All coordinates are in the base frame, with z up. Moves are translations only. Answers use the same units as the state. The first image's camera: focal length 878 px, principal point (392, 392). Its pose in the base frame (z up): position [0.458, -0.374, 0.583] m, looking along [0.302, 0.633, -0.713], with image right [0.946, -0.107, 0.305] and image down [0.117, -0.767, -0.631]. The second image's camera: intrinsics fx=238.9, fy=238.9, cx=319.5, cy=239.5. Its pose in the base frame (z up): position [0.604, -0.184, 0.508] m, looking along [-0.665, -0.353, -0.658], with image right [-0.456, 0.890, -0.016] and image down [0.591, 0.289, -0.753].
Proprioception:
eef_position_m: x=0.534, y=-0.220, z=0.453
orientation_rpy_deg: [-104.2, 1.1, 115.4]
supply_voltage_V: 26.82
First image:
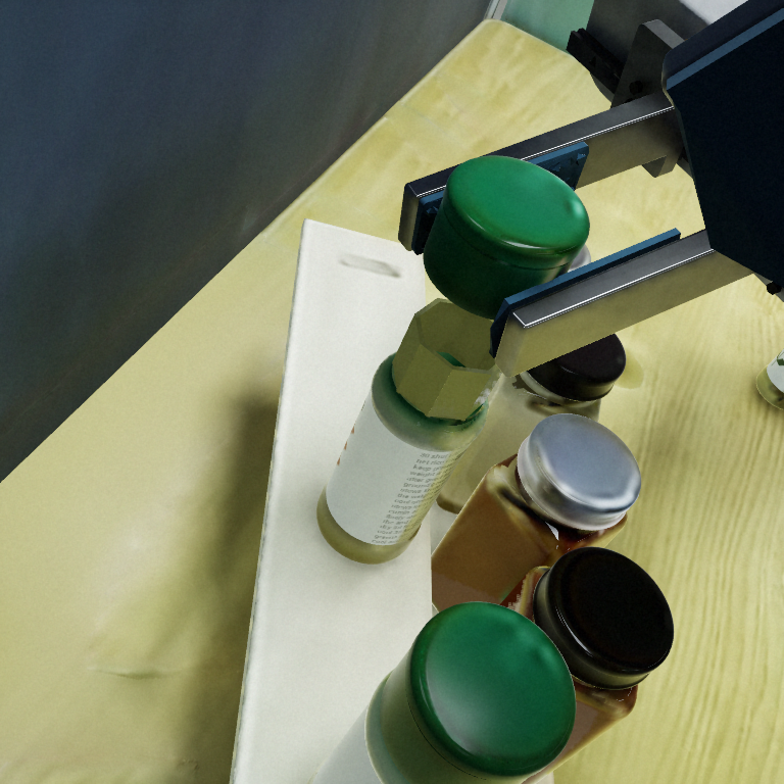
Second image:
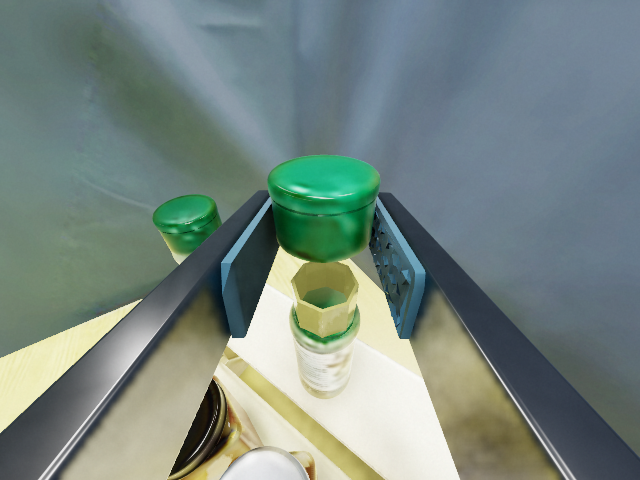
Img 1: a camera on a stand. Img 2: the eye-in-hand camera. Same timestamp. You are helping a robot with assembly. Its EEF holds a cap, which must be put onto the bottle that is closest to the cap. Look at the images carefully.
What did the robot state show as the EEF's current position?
x=0.534, y=-0.220, z=0.453
